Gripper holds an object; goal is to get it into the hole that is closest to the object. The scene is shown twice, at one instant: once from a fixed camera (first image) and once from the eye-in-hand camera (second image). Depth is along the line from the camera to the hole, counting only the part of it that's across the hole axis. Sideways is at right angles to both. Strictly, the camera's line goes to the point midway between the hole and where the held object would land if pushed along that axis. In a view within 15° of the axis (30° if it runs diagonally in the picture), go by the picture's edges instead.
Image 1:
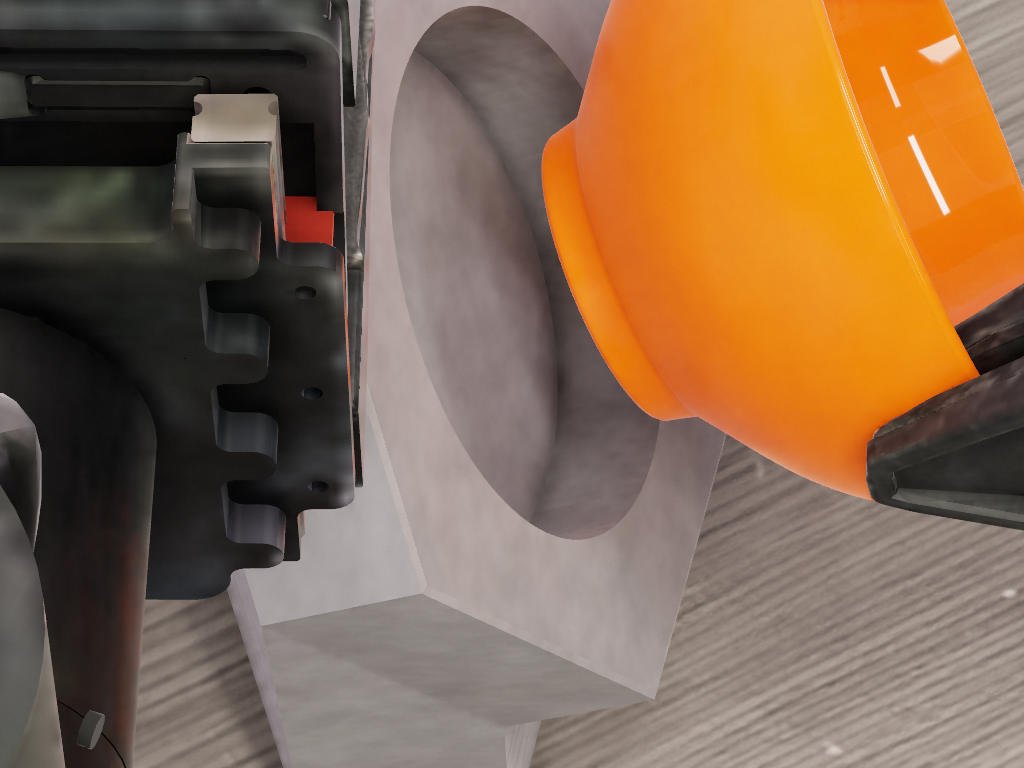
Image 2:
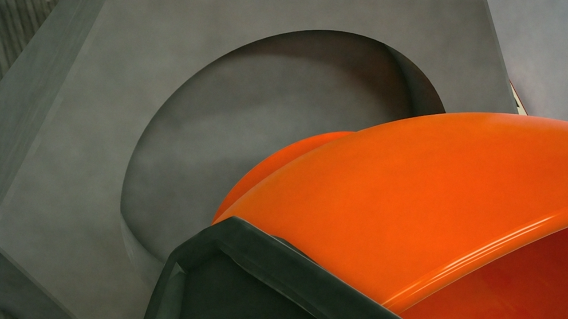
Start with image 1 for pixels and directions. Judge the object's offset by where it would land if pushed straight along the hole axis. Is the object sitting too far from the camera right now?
No
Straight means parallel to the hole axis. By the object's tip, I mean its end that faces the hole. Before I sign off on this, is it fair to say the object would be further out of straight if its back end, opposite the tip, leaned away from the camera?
Yes
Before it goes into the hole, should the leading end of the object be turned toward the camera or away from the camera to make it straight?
away
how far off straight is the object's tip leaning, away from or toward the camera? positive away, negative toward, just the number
-11°
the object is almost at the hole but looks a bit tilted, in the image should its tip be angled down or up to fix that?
its tip should be angled up.
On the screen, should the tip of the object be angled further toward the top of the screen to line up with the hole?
Yes
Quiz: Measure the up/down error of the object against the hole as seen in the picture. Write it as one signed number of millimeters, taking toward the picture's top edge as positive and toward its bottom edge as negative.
-4 mm
